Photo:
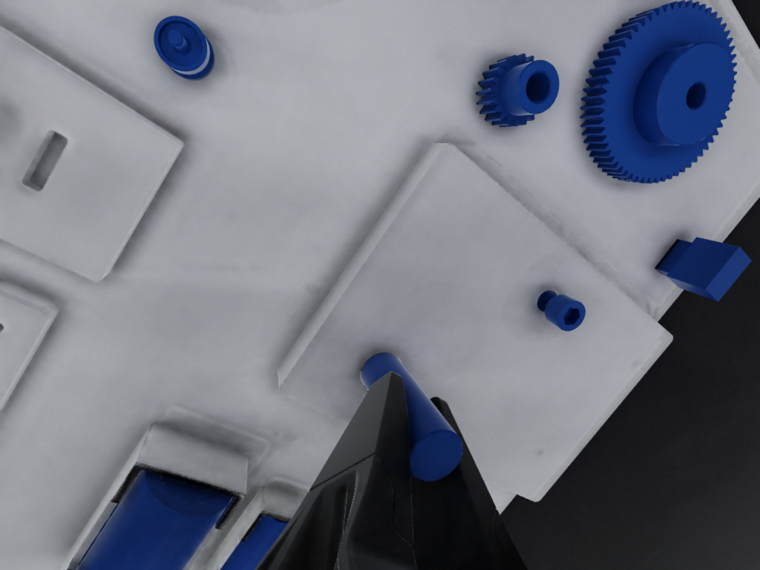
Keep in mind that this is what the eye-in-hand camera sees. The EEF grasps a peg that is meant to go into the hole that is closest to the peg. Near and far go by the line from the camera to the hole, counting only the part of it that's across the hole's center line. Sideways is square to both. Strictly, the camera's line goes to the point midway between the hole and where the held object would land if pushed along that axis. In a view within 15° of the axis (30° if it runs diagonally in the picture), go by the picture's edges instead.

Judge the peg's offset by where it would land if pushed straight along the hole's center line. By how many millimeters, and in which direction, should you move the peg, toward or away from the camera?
3.2 mm away from the camera

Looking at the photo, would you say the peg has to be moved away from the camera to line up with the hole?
Yes

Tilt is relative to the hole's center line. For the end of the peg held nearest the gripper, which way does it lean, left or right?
right

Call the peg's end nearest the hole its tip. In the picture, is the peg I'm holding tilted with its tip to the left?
Yes

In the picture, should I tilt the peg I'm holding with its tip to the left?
No

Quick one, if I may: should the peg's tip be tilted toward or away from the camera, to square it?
Toward
